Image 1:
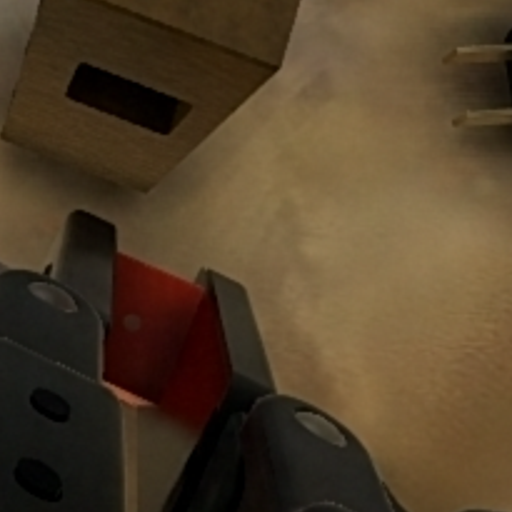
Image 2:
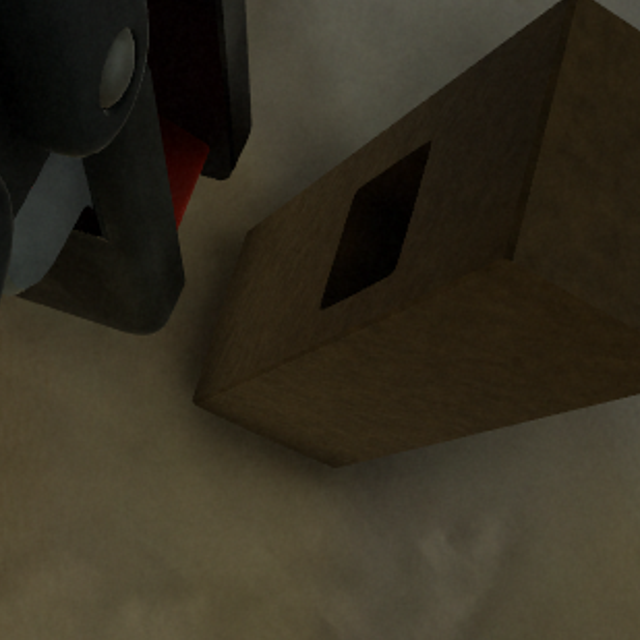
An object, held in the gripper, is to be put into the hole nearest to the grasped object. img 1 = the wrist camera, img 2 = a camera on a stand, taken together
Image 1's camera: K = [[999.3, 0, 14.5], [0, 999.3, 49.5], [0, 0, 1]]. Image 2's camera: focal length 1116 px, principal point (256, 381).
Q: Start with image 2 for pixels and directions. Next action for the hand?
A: Swing the object's rear end 3° toward the bottom of the picture and 2° nearer to the camera, pivoting on its leading end. Turn it 11° clockwise, as seen from its rear end. Move the object 10.6 mm toward the top of the picture and 5.0 mm further from the camera. Then slide it straight in.
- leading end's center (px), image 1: (153, 276)
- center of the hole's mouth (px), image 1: (125, 100)
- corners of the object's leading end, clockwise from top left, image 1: (98, 240), (213, 289), (203, 310), (100, 265)
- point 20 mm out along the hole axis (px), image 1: (80, 228)
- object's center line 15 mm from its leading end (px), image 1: (111, 380)
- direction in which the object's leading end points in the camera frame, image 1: [0.42, -0.85, 0.34]
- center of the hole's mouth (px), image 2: (373, 228)
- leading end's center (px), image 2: (162, 230)
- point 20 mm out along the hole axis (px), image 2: (219, 146)
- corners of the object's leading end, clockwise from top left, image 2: (219, 134), (171, 254), (108, 322), (154, 210)
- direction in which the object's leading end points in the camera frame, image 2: [0.84, 0.46, 0.30]
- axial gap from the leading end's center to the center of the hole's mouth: 22.5 mm
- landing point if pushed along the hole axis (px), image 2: (344, 320)
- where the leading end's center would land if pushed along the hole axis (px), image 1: (199, 130)
